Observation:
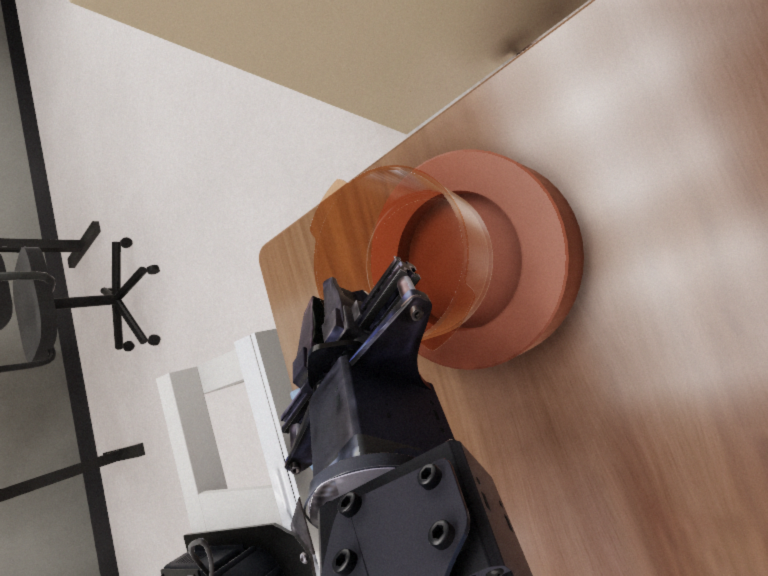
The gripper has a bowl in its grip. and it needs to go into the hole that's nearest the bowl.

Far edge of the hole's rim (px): (396, 263)
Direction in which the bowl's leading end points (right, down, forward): [0.56, 0.01, 0.83]
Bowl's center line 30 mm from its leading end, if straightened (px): (388, 264)
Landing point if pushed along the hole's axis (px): (451, 262)
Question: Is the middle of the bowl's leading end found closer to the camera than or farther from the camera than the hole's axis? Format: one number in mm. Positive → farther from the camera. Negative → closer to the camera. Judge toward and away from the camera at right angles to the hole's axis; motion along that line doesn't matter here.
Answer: 0.5
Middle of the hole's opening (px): (452, 261)
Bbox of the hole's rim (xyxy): [397, 190, 521, 331]
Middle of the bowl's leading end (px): (422, 263)
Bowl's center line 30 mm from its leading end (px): (392, 259)
